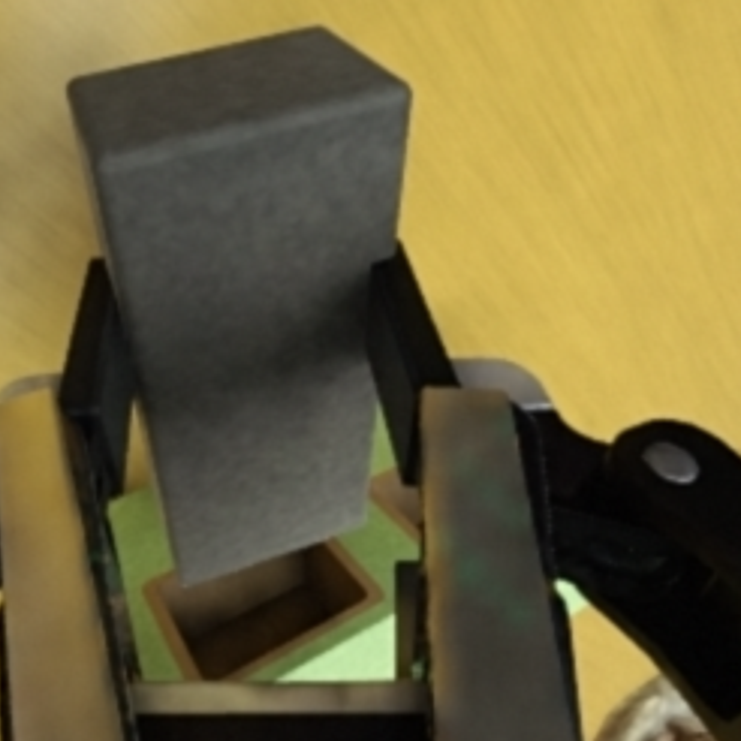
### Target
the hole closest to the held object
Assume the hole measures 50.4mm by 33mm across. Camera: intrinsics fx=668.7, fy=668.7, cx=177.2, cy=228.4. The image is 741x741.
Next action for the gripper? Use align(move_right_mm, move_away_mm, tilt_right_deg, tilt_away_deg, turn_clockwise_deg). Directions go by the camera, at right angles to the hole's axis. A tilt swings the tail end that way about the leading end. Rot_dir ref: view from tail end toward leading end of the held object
align(-0.5, -2.7, 0, 15, -11)
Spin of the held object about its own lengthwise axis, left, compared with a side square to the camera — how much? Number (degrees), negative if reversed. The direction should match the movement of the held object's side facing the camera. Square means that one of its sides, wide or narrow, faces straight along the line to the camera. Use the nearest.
-16
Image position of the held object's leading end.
[254, 503]
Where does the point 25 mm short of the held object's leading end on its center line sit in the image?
[249, 445]
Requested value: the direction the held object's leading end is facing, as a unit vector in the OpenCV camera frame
[0.11, 0.80, 0.58]
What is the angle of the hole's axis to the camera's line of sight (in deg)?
40
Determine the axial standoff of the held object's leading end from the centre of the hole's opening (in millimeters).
28.6
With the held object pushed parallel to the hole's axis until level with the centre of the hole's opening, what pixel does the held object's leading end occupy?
[261, 583]
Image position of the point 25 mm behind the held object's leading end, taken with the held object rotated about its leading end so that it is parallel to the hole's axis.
[248, 426]
